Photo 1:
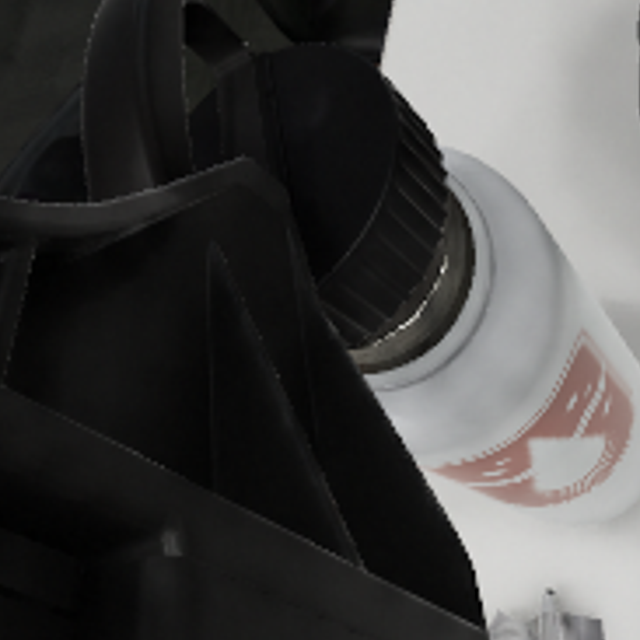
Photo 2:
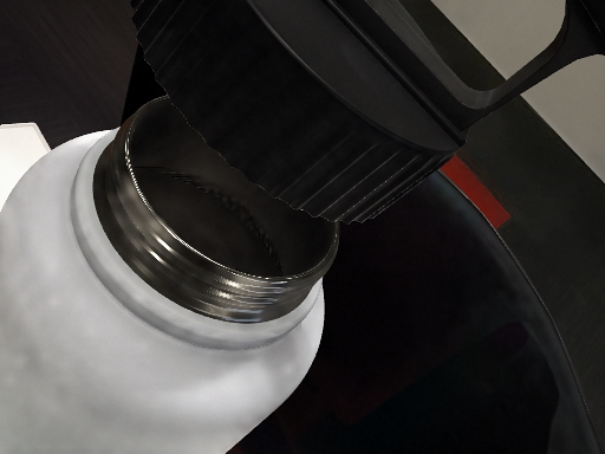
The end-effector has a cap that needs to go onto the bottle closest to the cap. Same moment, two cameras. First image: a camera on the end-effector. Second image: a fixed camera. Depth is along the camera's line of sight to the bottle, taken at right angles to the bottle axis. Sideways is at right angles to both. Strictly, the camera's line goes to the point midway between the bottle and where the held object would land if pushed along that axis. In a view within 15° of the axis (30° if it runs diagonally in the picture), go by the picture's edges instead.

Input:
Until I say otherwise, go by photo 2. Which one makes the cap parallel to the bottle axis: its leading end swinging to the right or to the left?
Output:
Right
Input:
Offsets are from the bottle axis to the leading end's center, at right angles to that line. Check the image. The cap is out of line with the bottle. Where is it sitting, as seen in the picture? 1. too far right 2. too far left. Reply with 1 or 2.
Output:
2
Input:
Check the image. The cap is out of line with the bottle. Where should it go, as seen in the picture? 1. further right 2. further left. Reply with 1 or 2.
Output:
1
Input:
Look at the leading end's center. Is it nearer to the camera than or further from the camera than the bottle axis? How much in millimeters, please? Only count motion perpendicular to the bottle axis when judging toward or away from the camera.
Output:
3.1 mm nearer
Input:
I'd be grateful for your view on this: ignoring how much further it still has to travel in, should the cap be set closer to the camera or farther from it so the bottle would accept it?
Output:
farther
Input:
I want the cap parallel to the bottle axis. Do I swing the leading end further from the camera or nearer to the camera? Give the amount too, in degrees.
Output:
5 deg further
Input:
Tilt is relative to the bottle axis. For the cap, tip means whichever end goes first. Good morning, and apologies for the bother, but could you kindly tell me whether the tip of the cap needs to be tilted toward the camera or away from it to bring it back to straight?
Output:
Away
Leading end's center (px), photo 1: [314, 216]
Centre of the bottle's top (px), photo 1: [342, 240]
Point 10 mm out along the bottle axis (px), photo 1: [326, 227]
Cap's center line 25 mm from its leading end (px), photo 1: [250, 166]
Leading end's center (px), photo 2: [273, 89]
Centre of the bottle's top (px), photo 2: [240, 180]
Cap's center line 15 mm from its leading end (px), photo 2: [320, 39]
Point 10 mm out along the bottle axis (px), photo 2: [261, 152]
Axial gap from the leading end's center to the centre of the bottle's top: 27.0 mm
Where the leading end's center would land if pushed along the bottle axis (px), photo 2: [215, 171]
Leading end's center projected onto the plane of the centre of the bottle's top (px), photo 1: [360, 255]
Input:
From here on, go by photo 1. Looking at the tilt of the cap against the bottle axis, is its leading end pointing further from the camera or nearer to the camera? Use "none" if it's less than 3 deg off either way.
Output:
Nearer
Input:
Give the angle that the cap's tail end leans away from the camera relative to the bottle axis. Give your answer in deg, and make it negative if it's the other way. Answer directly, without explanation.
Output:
9
